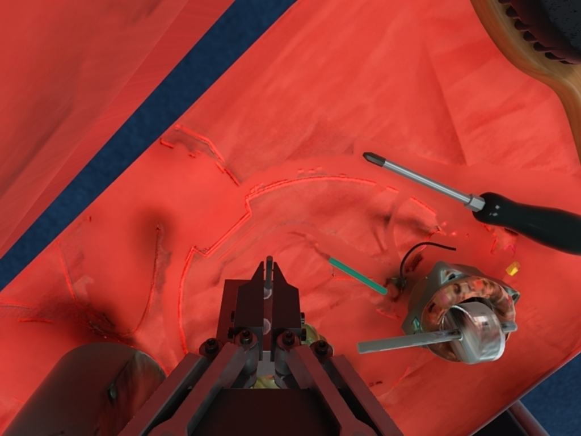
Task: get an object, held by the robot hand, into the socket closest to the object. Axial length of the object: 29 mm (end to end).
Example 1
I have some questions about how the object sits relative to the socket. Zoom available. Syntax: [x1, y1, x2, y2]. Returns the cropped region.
[210, 250, 310, 350]
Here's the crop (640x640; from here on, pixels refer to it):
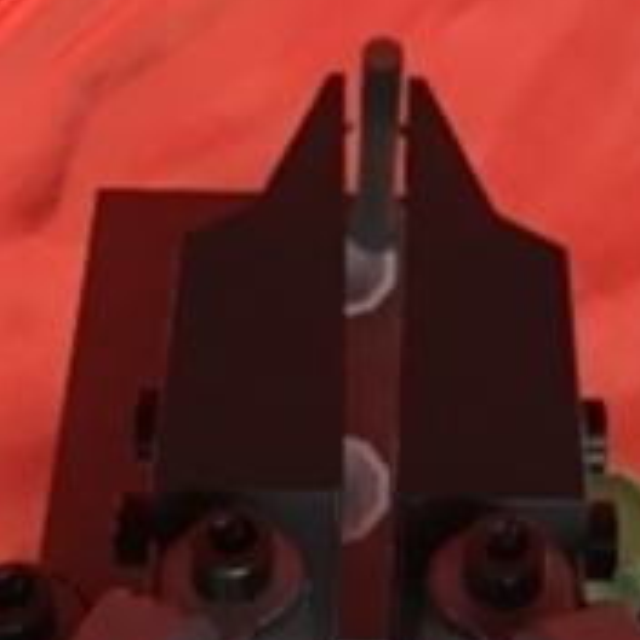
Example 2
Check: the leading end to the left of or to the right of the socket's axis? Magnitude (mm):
Right, 3.5 mm
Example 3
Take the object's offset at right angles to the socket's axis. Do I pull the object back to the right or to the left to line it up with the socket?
left
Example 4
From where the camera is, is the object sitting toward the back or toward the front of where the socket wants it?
front
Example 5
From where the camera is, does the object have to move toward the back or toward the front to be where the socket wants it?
back
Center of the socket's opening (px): (339, 268)
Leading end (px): (374, 237)
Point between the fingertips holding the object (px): (380, 94)
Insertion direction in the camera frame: [-0.06, 0.73, 0.68]
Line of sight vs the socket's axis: 34.1°
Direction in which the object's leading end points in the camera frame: [-0.07, 0.73, 0.68]
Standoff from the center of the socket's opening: 8.5 mm
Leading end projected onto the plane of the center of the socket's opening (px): (373, 286)
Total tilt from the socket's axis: 0.7°
